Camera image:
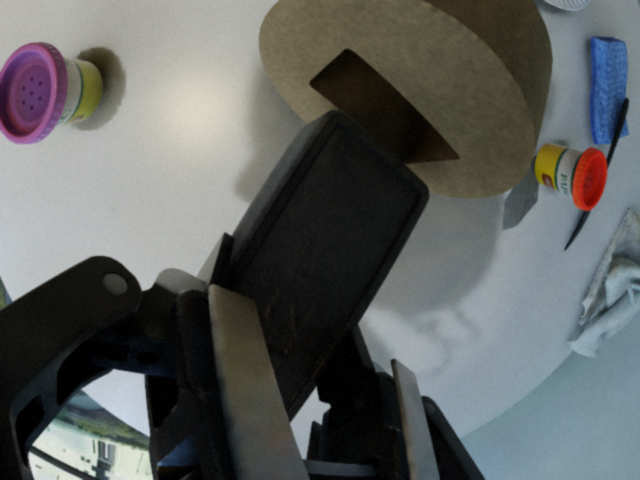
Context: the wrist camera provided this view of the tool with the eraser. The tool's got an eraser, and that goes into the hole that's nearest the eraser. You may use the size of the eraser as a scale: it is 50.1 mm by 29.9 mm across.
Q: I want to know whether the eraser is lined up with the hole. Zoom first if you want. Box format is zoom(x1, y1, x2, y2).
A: zoom(250, 0, 640, 390)
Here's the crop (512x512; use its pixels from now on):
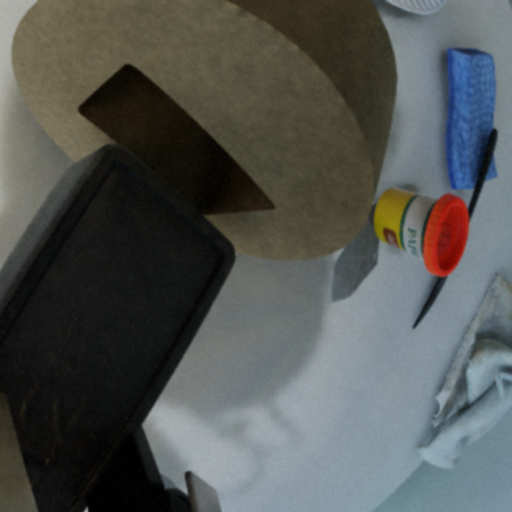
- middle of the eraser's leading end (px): (156, 201)
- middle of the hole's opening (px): (174, 152)
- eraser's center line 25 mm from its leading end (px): (112, 272)
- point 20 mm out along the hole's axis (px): (140, 208)
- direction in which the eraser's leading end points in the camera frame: [0.52, -0.85, 0.05]
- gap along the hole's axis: 12.1 mm
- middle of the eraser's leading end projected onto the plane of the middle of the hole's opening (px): (175, 170)

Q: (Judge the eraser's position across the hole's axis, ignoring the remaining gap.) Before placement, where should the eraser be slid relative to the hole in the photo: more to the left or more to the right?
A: It should be slid more to the left.

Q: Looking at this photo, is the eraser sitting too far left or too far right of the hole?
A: It's sitting too far right.

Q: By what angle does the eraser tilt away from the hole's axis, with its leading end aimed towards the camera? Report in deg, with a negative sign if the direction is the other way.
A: 1

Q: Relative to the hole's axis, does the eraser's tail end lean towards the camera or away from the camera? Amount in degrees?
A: 1 degree away

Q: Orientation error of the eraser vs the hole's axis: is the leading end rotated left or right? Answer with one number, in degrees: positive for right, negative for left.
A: 1

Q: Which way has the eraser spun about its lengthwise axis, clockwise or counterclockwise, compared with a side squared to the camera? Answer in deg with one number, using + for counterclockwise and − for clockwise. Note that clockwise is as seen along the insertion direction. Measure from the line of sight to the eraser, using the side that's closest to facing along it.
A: -23

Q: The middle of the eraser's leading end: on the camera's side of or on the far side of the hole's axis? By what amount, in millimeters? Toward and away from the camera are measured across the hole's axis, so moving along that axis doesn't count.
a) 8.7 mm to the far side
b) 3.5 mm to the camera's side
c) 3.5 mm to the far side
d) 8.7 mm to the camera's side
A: a

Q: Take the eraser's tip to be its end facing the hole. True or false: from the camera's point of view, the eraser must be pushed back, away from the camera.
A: False
